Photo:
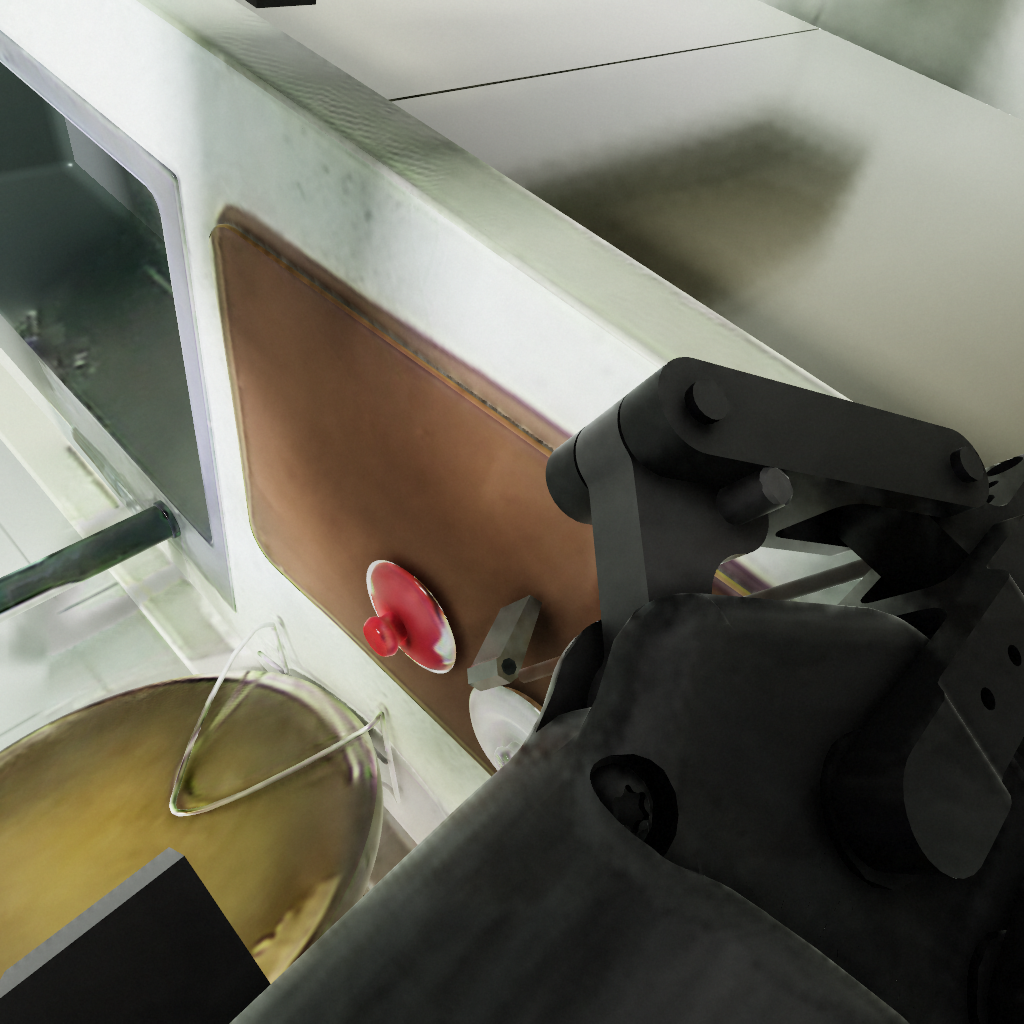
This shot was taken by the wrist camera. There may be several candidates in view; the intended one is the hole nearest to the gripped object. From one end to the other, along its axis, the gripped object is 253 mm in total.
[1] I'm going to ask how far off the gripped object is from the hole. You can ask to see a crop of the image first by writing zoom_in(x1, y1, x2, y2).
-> zoom_in(470, 640, 570, 740)
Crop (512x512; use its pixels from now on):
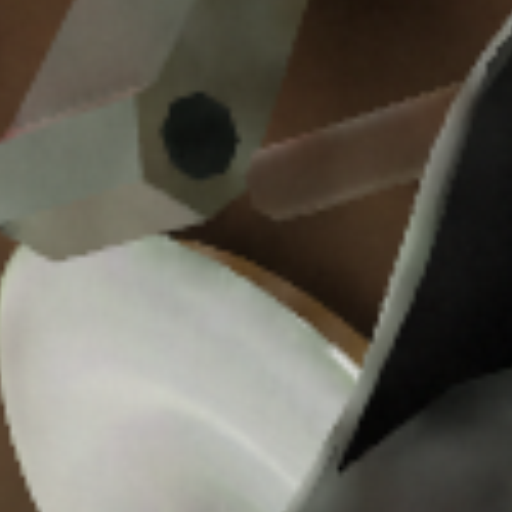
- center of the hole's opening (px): (200, 136)
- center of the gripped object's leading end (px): (266, 186)
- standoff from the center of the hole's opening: 17 mm
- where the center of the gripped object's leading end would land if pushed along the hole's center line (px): (171, 213)
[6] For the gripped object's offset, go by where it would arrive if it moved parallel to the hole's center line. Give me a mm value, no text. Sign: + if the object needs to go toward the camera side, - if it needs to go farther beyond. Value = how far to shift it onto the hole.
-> -5
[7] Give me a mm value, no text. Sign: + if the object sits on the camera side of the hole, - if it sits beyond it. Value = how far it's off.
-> 5
